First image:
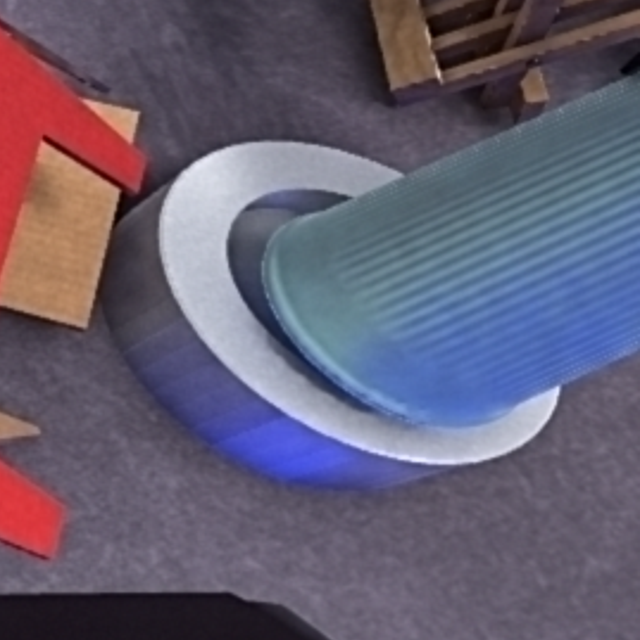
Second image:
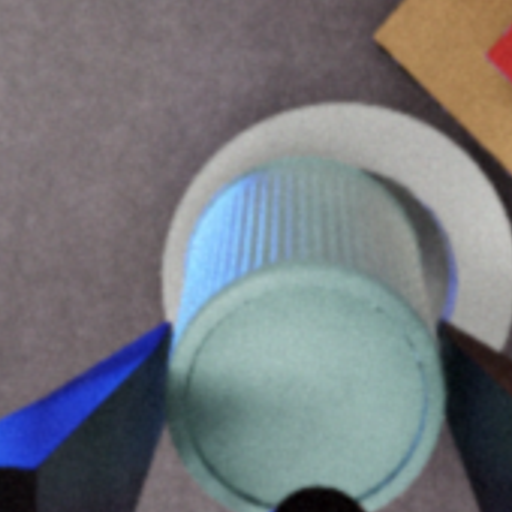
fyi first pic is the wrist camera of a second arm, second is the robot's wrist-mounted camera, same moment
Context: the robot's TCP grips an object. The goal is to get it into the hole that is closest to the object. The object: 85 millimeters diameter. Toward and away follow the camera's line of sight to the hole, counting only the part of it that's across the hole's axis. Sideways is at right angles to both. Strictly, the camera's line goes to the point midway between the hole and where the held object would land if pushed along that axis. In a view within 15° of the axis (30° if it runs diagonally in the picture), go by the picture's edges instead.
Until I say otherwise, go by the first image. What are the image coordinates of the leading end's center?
(385, 316)
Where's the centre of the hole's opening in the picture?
(354, 287)
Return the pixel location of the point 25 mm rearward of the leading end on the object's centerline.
(469, 278)
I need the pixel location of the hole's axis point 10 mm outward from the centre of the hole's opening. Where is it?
(383, 273)
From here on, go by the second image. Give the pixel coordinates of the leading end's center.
(304, 274)
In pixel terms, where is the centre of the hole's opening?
(342, 284)
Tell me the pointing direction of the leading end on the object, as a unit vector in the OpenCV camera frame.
[-0.04, -0.18, 0.98]
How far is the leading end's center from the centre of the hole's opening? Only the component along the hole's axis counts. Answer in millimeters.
5.2 mm
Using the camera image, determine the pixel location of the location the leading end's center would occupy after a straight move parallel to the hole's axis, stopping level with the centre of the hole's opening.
(304, 271)
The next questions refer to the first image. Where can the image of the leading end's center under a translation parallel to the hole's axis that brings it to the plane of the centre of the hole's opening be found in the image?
(370, 323)
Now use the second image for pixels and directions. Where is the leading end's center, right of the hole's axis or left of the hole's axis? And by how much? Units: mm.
14.0 mm left
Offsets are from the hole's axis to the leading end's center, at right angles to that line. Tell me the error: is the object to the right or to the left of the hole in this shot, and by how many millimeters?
To the left, 14.0 millimeters
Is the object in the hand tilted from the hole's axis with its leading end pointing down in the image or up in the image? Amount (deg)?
4 degrees up
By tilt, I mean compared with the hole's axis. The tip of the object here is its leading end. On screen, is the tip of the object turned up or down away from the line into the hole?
up
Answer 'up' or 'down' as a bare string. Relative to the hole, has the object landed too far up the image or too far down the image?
up
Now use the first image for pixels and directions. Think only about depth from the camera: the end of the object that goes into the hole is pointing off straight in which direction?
Toward the camera
